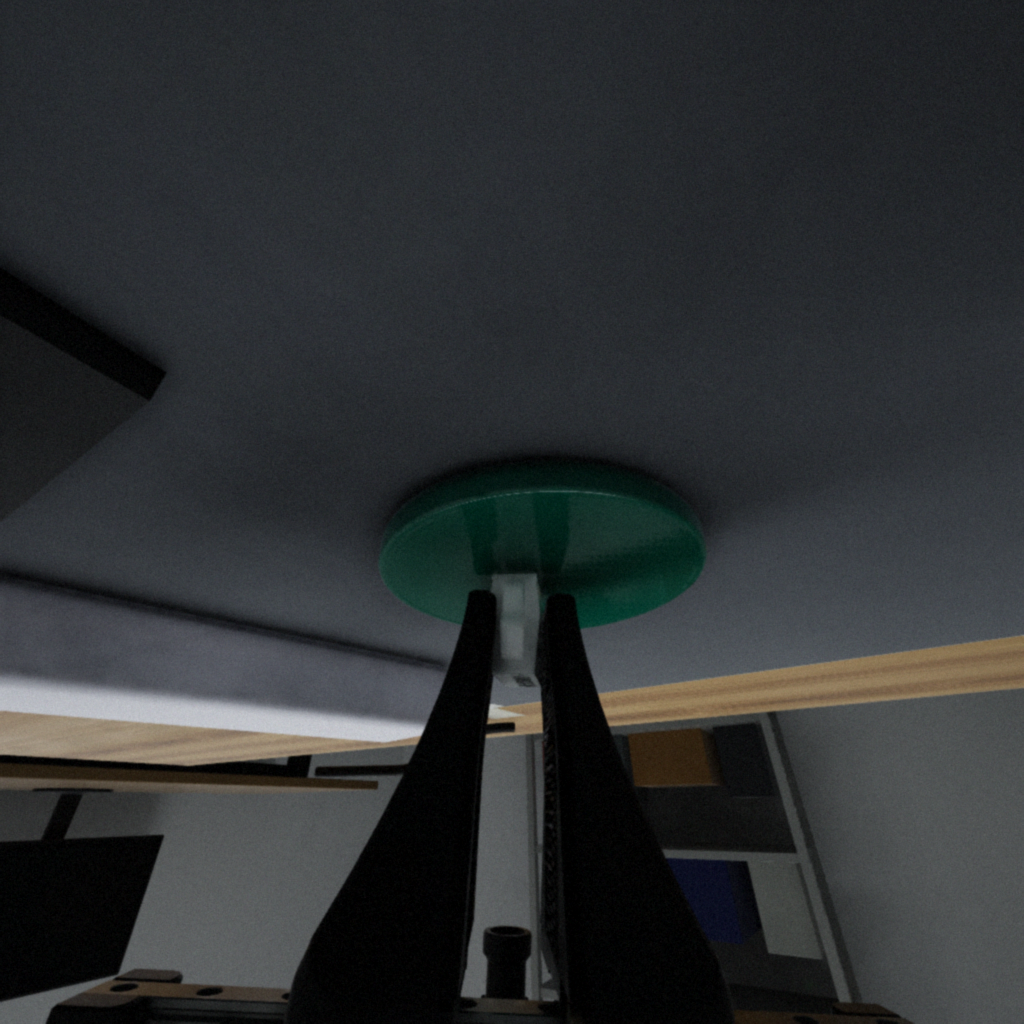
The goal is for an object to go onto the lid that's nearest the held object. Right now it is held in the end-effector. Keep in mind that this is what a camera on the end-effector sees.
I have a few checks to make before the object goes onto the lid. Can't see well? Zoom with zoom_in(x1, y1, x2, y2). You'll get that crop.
zoom_in(260, 310, 850, 900)
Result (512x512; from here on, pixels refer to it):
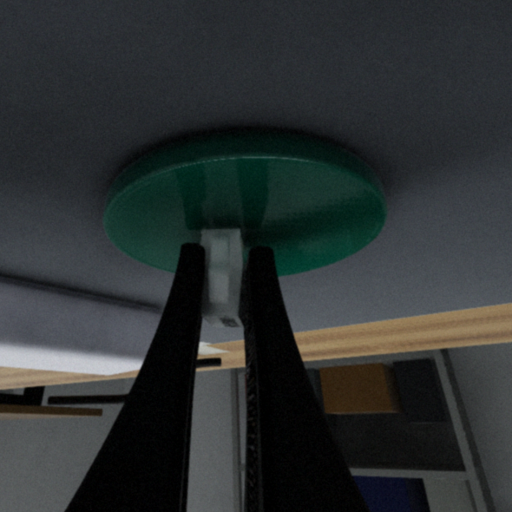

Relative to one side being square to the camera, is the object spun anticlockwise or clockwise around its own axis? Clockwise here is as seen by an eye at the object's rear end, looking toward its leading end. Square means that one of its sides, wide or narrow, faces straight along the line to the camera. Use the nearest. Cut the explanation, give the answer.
Anticlockwise

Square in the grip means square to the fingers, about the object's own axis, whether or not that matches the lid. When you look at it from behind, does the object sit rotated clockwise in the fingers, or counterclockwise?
counterclockwise

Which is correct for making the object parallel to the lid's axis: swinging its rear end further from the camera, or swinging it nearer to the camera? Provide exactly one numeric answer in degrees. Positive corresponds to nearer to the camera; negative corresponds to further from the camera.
4.6

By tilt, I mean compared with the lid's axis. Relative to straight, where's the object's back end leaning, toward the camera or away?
It's leaning away from the camera.

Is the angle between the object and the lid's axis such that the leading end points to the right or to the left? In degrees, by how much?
0.0°
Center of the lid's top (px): (243, 235)
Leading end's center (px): (225, 241)
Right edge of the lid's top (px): (382, 231)
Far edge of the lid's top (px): (242, 280)
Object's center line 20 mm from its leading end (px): (226, 307)
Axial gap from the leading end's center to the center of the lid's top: 1 mm
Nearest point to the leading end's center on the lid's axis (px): (243, 239)
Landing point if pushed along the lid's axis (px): (225, 237)
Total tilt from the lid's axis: 4.6°
